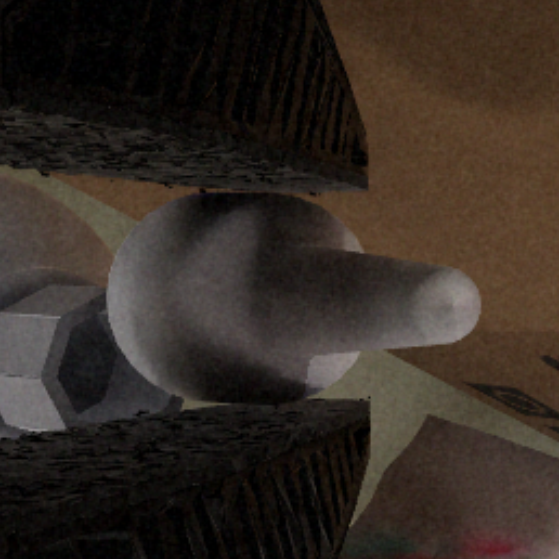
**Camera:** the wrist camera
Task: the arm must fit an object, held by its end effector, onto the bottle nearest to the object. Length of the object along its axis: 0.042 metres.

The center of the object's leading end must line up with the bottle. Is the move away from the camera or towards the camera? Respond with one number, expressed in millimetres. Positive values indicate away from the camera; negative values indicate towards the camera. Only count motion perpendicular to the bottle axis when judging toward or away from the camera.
-4.7
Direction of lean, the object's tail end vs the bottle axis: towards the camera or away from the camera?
Towards
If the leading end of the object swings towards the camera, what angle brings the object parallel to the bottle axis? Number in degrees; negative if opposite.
6.4
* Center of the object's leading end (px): (209, 297)
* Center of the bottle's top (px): (120, 368)
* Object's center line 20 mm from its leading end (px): (314, 300)
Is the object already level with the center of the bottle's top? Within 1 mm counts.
No
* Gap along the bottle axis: 5.7 mm
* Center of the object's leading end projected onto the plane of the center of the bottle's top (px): (175, 295)
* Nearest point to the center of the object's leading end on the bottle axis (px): (154, 371)
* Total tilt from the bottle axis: 6.4 deg
